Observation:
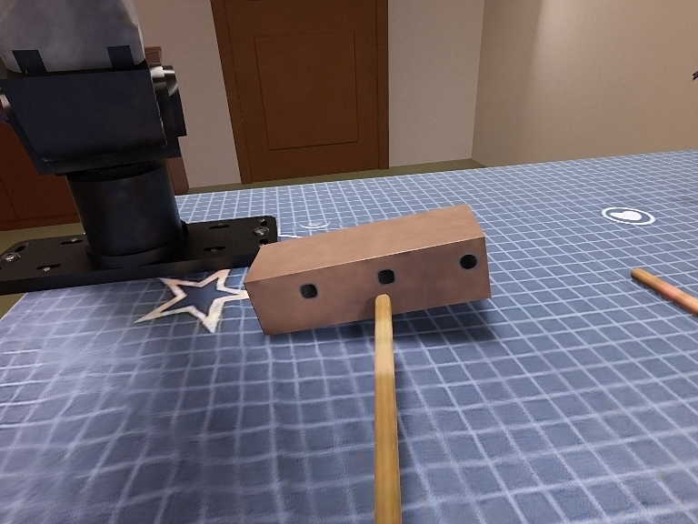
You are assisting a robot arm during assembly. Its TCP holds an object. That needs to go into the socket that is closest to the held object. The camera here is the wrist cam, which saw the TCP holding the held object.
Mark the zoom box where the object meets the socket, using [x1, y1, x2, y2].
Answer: [320, 240, 420, 340]
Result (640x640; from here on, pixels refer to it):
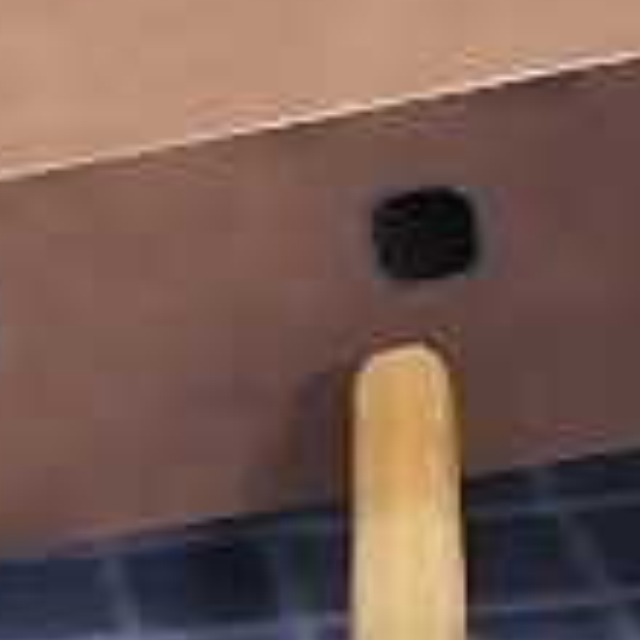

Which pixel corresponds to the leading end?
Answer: (404, 376)

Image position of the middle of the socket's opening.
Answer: (425, 235)

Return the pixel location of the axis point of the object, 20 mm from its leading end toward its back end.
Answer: (407, 535)

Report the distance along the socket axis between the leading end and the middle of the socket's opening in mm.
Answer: 16 mm

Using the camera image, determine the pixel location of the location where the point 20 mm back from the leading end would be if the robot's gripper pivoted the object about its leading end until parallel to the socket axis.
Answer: (409, 540)

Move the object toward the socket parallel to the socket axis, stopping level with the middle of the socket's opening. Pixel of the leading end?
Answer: (400, 266)

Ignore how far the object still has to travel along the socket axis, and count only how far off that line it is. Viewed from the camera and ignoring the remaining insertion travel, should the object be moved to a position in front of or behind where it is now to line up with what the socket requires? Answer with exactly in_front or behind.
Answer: in_front

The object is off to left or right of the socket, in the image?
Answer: Left

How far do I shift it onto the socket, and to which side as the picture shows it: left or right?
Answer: 2 mm to the right

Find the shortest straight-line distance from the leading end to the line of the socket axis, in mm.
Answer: 3
